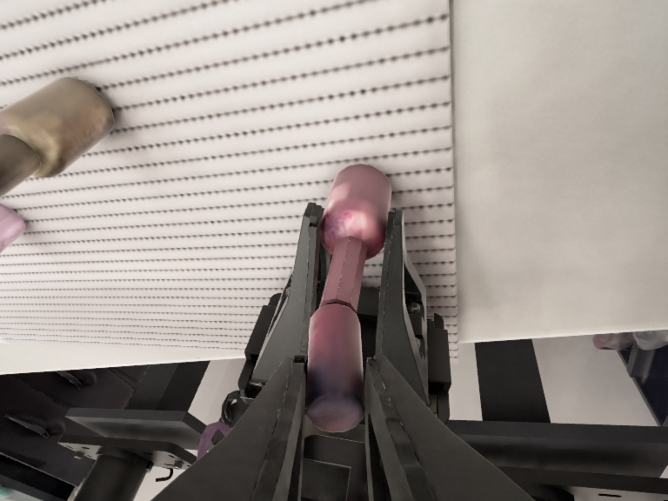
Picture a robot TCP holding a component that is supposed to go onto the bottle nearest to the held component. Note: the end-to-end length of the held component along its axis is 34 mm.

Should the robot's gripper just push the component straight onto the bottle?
No. Tilt the component's rear end 8 degrees to the left and 19 degrees further from the camera, pivoting on its leading end. Then slide it straight on.
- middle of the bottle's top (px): (337, 310)
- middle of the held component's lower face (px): (334, 323)
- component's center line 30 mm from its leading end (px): (335, 401)
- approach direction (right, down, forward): [0.17, -0.70, 0.69]
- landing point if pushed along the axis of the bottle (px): (337, 309)
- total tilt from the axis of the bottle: 20 degrees
